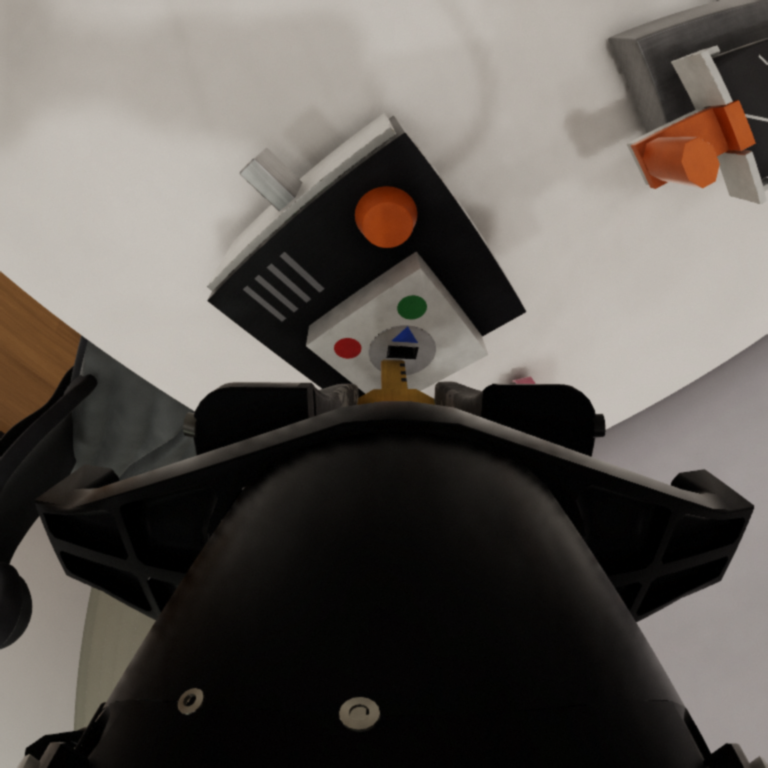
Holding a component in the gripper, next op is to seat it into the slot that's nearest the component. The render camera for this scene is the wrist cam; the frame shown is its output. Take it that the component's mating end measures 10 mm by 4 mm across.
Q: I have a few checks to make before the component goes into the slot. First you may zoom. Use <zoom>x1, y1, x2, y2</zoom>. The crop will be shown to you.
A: <zoom>300, 310, 430, 440</zoom>
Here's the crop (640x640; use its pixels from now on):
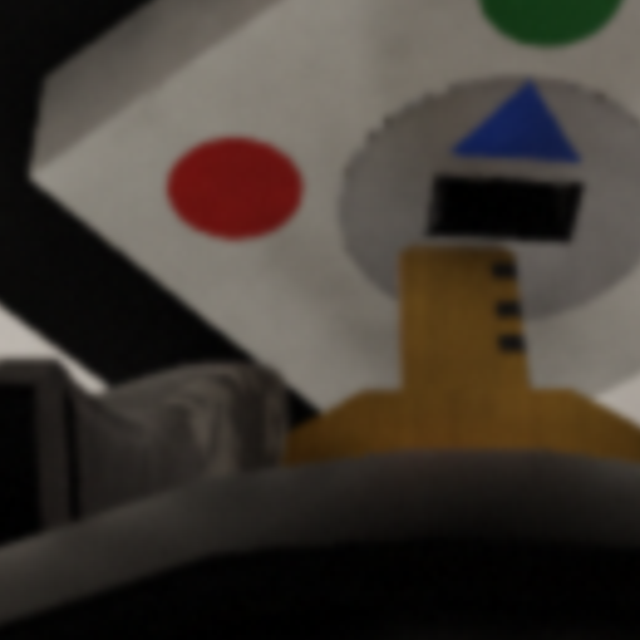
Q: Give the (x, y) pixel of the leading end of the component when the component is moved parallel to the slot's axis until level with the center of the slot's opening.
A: [451, 209]
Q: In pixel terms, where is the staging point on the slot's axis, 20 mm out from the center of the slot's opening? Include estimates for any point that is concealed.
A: [524, 373]
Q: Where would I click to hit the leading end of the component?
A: [455, 253]
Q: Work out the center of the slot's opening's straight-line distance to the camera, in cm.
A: 16.9 cm
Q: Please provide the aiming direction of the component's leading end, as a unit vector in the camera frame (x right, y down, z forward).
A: [-0.02, -0.56, 0.83]
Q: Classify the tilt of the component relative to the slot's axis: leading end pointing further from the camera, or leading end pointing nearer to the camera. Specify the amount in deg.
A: Further, 13°
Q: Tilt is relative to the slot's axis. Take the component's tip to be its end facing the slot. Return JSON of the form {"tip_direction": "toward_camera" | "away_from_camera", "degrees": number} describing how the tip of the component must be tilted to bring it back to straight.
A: {"tip_direction": "toward_camera", "degrees": 13}
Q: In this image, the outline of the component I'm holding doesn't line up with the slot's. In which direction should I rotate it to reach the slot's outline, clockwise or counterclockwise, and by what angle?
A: Clockwise, 6°.
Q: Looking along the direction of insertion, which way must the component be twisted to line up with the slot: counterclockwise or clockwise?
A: clockwise
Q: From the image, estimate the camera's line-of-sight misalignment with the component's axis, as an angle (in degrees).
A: 31°
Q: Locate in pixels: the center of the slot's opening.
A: [504, 209]
